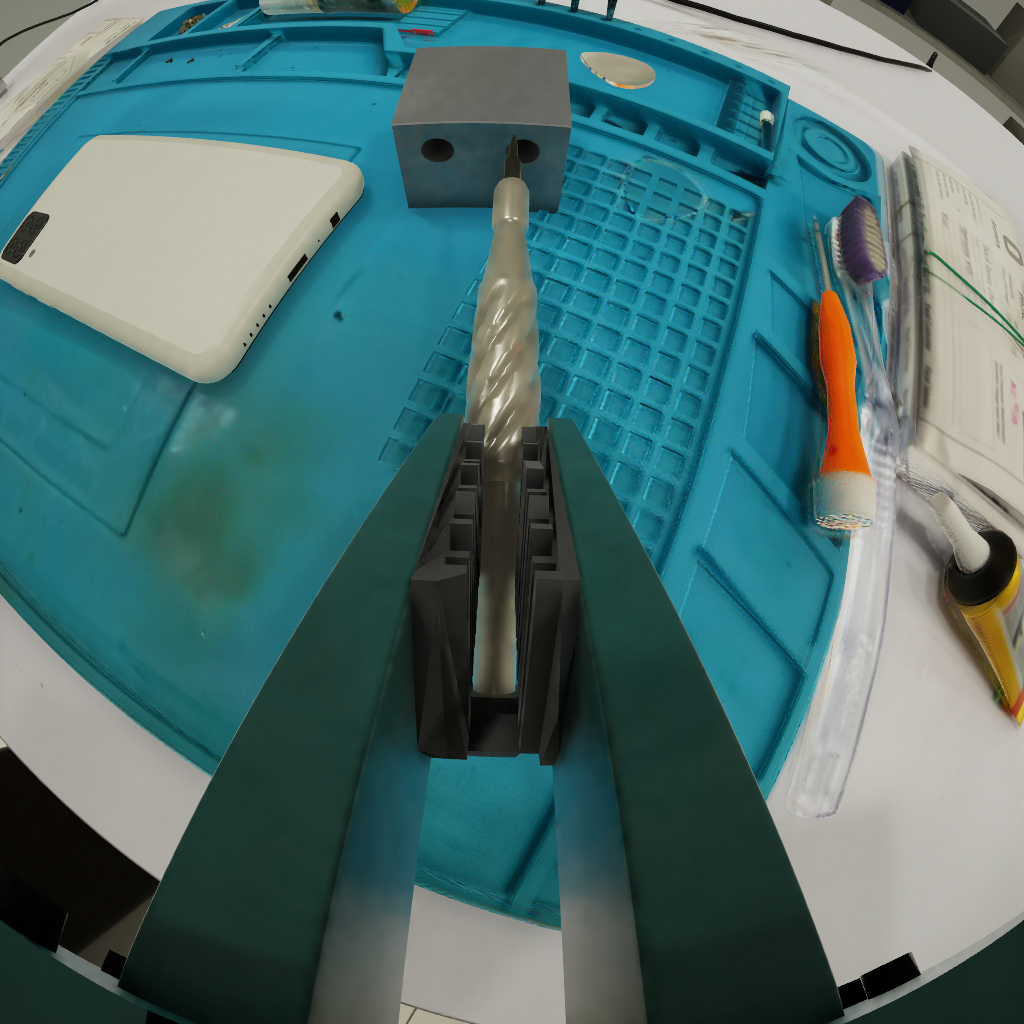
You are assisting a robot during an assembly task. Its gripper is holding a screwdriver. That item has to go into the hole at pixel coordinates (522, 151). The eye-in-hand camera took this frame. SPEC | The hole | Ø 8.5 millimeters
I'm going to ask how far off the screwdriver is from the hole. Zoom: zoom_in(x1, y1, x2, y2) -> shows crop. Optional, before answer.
zoom_in(450, 50, 640, 240)
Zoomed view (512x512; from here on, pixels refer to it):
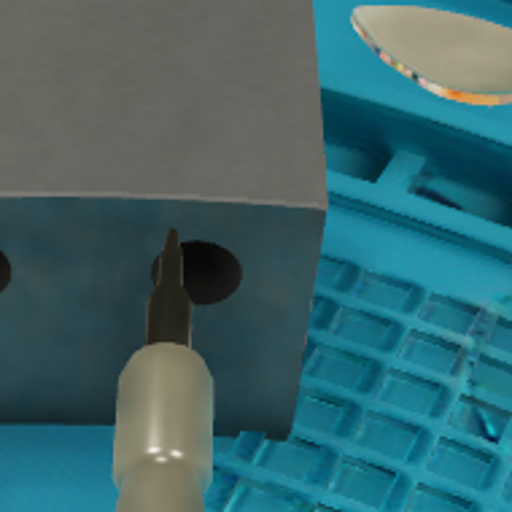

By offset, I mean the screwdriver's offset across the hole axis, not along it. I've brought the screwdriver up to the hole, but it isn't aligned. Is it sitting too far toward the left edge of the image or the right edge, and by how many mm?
The left edge, 2.3 mm

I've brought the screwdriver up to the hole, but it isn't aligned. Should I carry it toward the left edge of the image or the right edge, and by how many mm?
The right edge, 2.3 mm

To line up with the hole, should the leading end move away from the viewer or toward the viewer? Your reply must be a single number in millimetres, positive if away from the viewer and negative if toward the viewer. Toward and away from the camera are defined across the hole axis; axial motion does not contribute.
+7.7

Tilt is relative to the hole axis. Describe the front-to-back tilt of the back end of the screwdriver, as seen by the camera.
Leaning away from the camera

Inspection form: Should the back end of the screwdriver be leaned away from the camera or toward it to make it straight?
The back end should be leaned 3.1° toward the camera.
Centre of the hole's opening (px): [196, 273]
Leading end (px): [172, 230]
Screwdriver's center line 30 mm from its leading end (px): [162, 477]
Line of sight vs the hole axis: 39.5°
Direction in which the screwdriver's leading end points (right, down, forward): [0.03, -0.99, 0.11]
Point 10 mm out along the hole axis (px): [194, 340]
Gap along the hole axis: 3.0 mm
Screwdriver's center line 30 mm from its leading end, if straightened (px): [160, 463]
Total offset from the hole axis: 8.0 mm
